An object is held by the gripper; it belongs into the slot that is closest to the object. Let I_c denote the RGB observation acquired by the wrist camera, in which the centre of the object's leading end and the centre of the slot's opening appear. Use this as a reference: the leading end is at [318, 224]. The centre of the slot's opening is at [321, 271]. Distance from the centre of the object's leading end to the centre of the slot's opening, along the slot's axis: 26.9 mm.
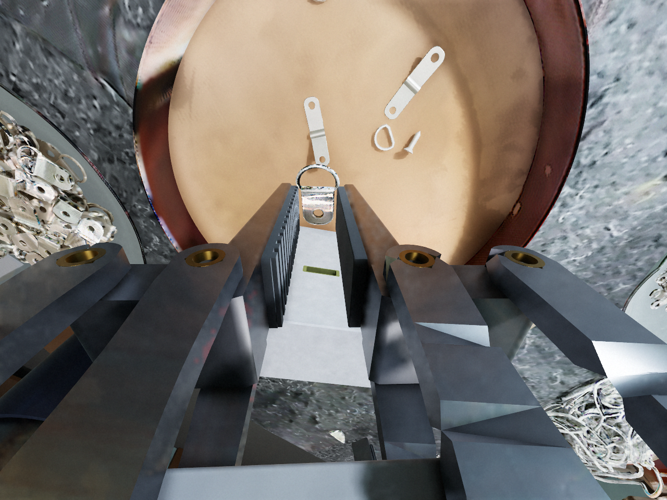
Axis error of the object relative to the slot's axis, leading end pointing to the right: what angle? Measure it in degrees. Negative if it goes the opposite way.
+8.0
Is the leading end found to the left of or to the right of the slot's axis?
Left
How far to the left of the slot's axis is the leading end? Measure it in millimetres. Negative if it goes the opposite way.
+6
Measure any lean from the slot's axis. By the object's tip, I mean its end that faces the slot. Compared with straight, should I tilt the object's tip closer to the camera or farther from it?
Closer to the camera.
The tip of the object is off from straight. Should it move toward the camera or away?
toward
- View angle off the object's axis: 51.1 degrees
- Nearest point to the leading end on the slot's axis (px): [330, 226]
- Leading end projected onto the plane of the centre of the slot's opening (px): [310, 269]
